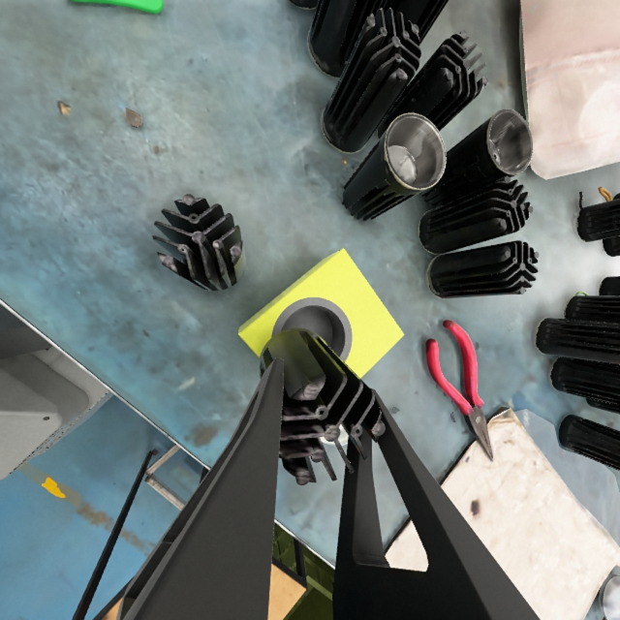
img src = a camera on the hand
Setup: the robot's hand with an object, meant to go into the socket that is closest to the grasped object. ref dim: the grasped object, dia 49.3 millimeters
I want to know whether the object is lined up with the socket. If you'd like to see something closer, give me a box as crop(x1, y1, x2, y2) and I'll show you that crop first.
crop(180, 260, 390, 470)
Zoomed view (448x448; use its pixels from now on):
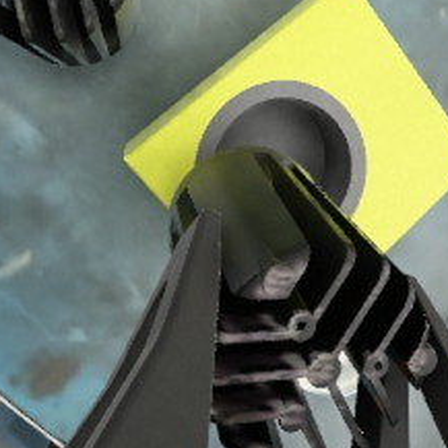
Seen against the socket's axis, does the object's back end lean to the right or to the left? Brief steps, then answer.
Leading end at (245, 220)
50 mm back along its center line: (286, 298)
If it were straight, that would be at (295, 277)
The difference has a component of 7.9 px to the left
At about 4.3 px/mm, that's 7.9 / 4.3 = 1.8 mm
Its back end leans asin(1.8 / 50) = 2° that way, so its leading end points to the right
Answer: left
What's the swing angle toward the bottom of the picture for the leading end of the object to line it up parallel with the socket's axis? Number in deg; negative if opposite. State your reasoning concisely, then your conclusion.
Leading end at (245, 220)
50 mm back along its center line: (286, 298)
If it were straight, that would be at (295, 277)
The difference has a component of 21.5 px toward the bottom of the picture
At about 4.43 px/mm, that's 21.5 / 4.43 = 4.9 mm
Its back end leans asin(4.9 / 50) = 6° that way, so its leading end points toward the top of the picture
Answer: +6
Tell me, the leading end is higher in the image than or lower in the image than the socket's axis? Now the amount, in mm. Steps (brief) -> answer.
Leading end at (245, 220), socket at (285, 170)
Gap along the axis ≈ 8.9 mm
Pushed straight in, it lands at (239, 214)
Its miss has a component of 41.4 px toward the bottom of the picture
Scale that way ≈ 2.91 px/mm
Offset = 41.4 / 2.91 = 14.2 mm
Answer: lower, 14.2 mm
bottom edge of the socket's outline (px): (284, 242)
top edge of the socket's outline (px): (285, 97)
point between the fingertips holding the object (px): (300, 255)
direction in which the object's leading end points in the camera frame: [-0.24, -0.13, 0.96]
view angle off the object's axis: 23°
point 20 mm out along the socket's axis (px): (304, 180)
